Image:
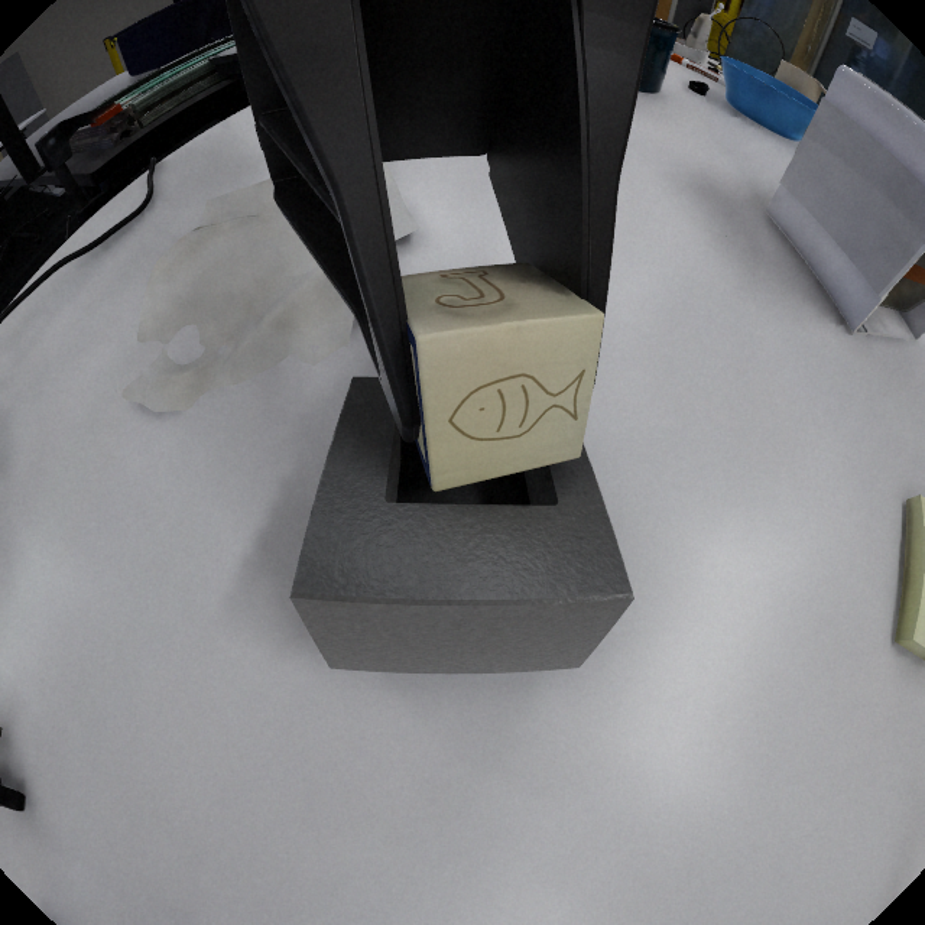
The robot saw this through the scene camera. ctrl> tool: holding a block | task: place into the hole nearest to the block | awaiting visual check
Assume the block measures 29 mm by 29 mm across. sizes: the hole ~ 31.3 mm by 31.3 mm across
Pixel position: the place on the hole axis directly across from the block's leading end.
[470, 435]
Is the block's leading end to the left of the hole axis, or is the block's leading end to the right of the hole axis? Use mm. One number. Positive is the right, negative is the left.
3
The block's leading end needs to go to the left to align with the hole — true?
Yes
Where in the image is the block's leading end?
[485, 428]
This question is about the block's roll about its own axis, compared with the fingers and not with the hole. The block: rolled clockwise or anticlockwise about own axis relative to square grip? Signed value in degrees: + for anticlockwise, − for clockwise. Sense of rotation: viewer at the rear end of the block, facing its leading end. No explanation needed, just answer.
2
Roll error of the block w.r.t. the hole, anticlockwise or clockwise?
Anticlockwise
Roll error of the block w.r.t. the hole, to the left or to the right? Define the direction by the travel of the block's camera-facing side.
Right
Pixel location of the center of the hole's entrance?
[469, 446]
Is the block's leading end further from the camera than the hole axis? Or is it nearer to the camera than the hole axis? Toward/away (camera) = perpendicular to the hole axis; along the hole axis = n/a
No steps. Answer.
Further
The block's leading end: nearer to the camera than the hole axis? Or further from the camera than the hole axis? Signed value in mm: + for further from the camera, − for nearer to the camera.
3
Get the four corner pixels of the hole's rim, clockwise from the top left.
[398, 400], [533, 405], [559, 505], [384, 502]
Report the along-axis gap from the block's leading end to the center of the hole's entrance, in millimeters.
3
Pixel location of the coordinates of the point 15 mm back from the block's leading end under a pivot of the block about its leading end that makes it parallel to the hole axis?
[493, 363]
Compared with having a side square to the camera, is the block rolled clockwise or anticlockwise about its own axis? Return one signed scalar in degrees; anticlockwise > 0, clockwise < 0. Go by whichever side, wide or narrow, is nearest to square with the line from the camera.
19
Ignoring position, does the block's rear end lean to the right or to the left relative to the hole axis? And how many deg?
5 deg left
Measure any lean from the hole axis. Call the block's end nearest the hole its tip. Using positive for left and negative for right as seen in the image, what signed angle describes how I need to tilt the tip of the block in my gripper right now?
5°
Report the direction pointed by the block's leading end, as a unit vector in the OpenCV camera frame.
[0.03, 0.74, 0.67]
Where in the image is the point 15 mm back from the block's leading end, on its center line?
[485, 363]
